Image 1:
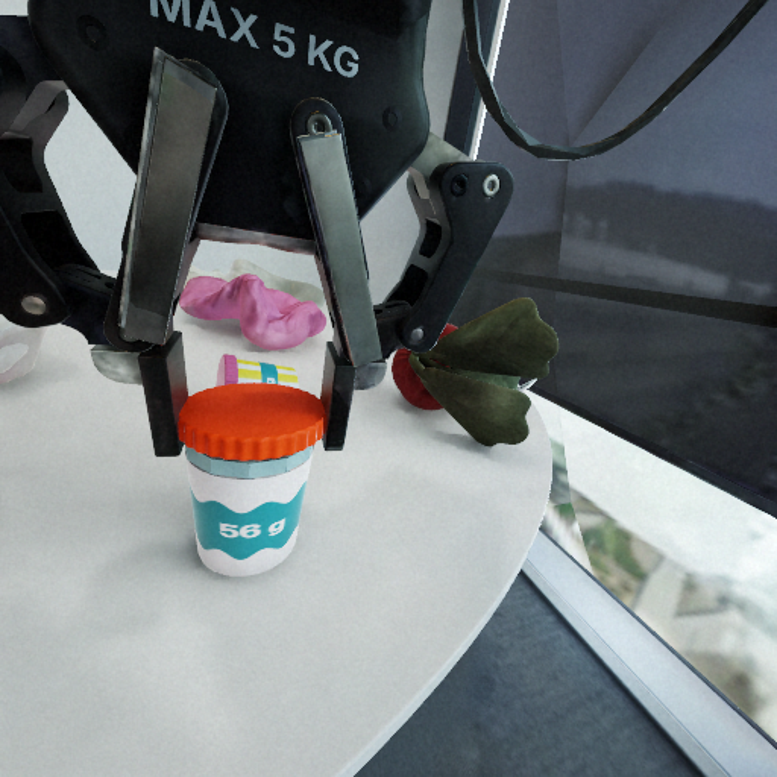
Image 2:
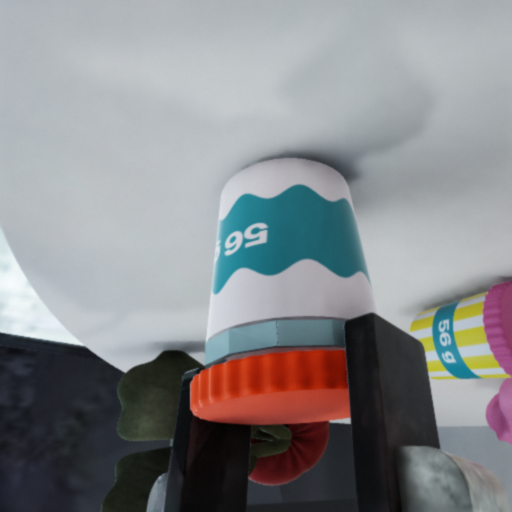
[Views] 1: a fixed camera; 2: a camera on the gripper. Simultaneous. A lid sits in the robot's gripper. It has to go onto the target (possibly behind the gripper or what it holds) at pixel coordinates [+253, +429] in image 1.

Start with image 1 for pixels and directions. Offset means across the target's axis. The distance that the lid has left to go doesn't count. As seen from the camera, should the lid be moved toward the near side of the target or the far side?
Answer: near

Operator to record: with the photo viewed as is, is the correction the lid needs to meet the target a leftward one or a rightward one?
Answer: Leftward

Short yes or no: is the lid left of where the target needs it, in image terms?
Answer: No

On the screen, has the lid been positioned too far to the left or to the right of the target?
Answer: It has been positioned too far to the right.
